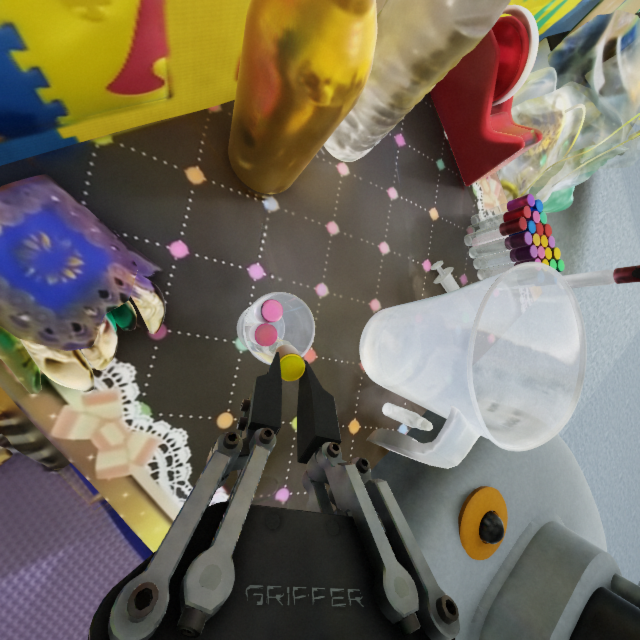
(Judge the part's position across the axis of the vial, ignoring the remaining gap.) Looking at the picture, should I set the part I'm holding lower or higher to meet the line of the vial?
higher

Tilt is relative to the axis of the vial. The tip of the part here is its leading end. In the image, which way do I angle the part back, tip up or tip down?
Tip down

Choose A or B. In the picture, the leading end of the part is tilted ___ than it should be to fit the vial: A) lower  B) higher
B

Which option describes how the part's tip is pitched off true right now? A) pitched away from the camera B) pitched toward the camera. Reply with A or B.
A

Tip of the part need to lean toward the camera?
Yes

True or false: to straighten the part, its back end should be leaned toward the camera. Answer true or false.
false

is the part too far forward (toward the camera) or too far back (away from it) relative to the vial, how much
too far forward, 4.4 mm
